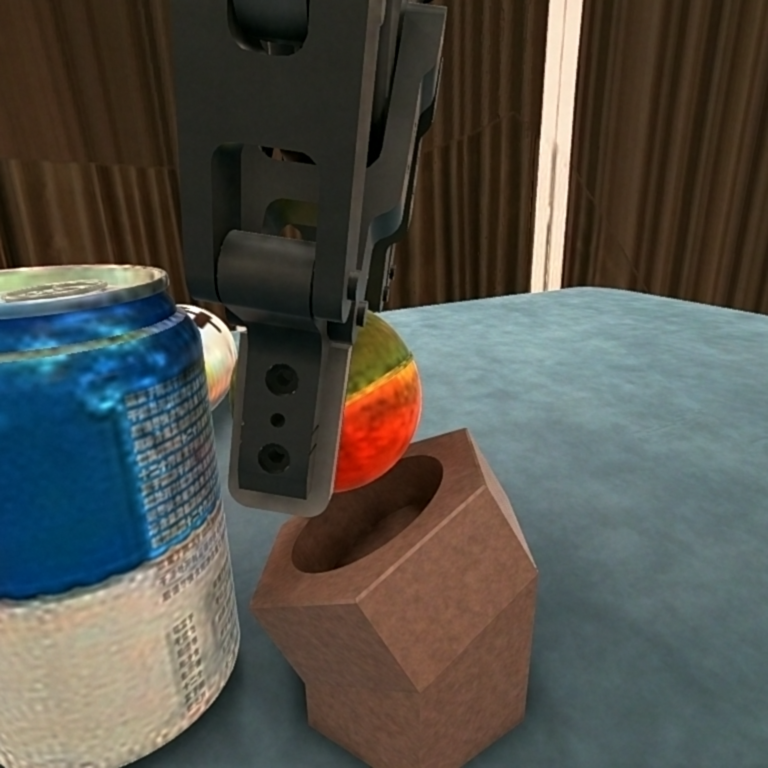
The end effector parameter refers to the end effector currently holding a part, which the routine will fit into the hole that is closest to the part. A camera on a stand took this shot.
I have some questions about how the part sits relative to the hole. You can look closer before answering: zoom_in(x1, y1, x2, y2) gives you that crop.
zoom_in(210, 360, 560, 710)
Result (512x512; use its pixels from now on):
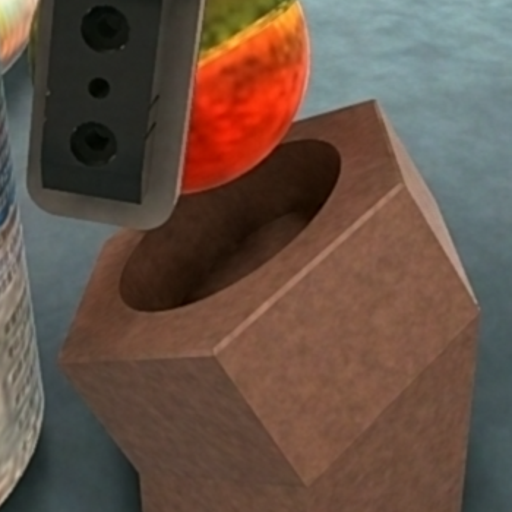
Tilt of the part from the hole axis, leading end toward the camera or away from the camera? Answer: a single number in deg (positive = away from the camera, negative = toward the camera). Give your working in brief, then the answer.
If it were straight, the part would be seen about 70° from end-on
It's seen about 73° from end-on
Its back end leans 73 - 70 = 3° away from the camera, so its leading end points toward the camera
Answer: -3
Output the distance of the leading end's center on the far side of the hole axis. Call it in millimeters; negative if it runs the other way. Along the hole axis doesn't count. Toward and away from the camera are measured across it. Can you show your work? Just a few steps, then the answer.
Leading end at (233,171), hole at (228,217)
Gap along the axis ≈ 5.2 mm
Pushed straight in, it lands at (248,194)
Its miss has a component of 7.5 px away from the camera
Scale that way ≈ 2.12 px/mm
Offset = 7.5 / 2.12 = 3.5 mm
Answer: 3.5
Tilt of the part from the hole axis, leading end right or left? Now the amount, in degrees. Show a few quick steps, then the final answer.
Leading end at (233,171)
10 mm back along its center line: (208,124)
If it were straight, that would be at (204,127)
The difference has a component of 5.3 px right
At about 5.6 px/mm, that's 5.3 / 5.6 = 0.9 mm
Its back end leans asin(0.9 / 10) = 5° that way, so its leading end points left
Answer: Left, 5°
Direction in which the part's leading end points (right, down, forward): [0.44, 0.88, 0.15]
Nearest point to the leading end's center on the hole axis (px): (213,194)
